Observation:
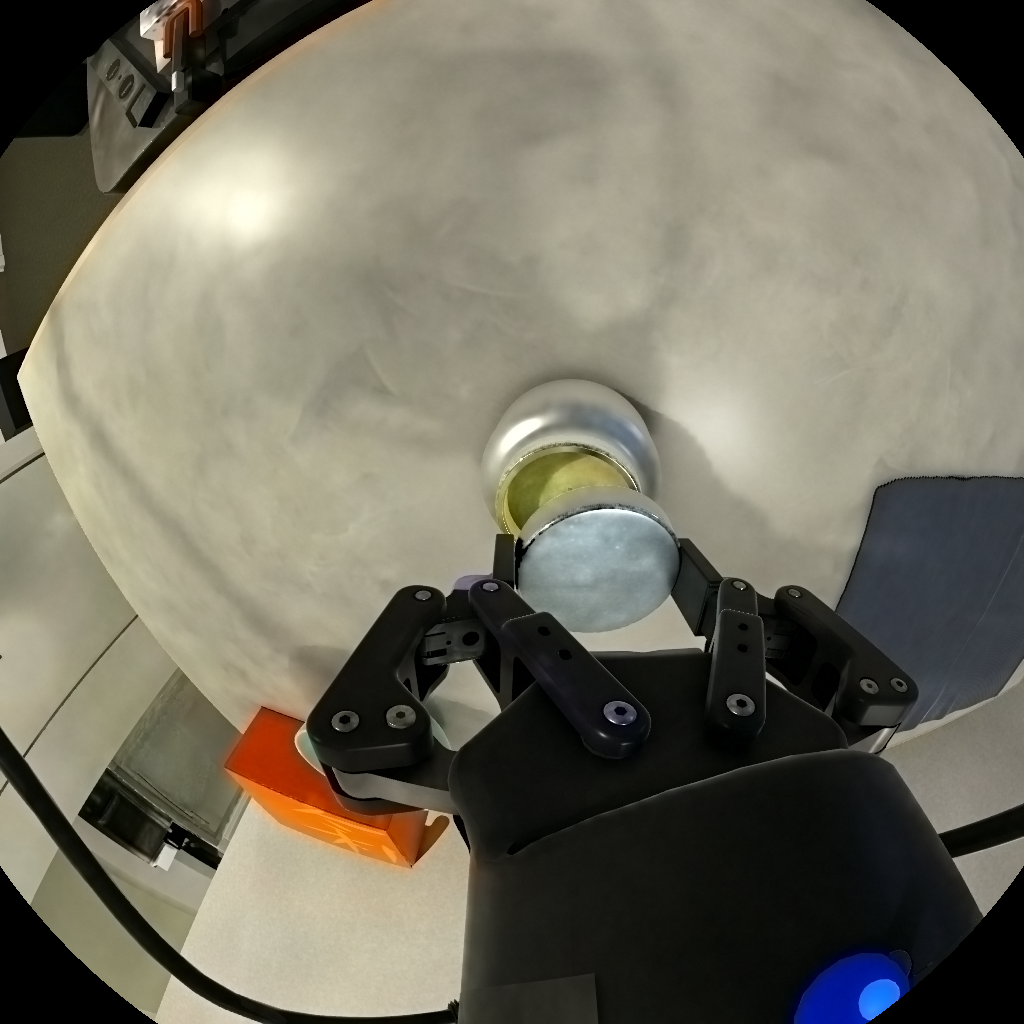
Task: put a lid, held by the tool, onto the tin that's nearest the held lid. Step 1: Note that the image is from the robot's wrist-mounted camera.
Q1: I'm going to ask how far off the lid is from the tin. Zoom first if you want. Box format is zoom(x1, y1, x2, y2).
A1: zoom(450, 320, 770, 640)
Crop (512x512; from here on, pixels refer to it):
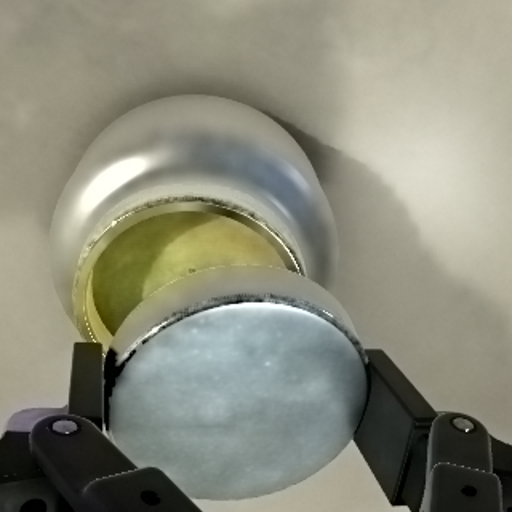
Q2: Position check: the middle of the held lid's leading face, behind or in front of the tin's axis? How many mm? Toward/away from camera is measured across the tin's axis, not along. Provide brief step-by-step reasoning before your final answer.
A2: Leading end at [233, 376], tin at [190, 309]
Gap along the axis ≈ 8.6 mm
Pushed straight on, it lands at [232, 357]
Its miss has a component of 46.6 px away from the viewer
Scale that way ≈ 3.38 px/mm
Offset = 46.6 / 3.38 = 13.8 mm
So: Behind, 13.8 mm
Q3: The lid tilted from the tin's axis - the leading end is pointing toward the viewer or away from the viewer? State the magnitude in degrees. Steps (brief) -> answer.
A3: Leading end at [233, 376]
10 mm back along its center line: [238, 403]
If it were straight, that would be at [233, 402]
The difference has a component of 1.7 px away from the viewer
At about 3.37 px/mm, that's 1.7 / 3.37 = 0.5 mm
Its tail end leans asin(0.5 / 10) = 3° that way, so its leading end points toward the viewer
So: Toward, 3°
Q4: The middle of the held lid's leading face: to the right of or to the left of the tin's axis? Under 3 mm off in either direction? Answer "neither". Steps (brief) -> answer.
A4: Leading end at [233, 376], tin at [190, 309]
Gap along the axis ≈ 8.6 mm
Pushed straight on, it lands at [232, 357]
Its miss has a component of 43.3 px to the right
Scale that way ≈ 3.99 px/mm
Offset = 43.3 / 3.99 = 10.9 mm
So: Right
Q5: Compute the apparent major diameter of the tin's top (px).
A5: 239 px
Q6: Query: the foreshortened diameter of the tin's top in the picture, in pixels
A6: 206 px
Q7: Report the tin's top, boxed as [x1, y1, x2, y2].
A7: [71, 197, 310, 404]
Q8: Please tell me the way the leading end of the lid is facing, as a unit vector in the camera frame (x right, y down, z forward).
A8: [0.02, -0.54, 0.84]
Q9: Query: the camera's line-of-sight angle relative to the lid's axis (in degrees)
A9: 40°
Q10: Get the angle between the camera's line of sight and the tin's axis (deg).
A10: 31°
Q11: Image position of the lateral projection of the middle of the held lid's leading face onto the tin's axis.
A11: [188, 328]
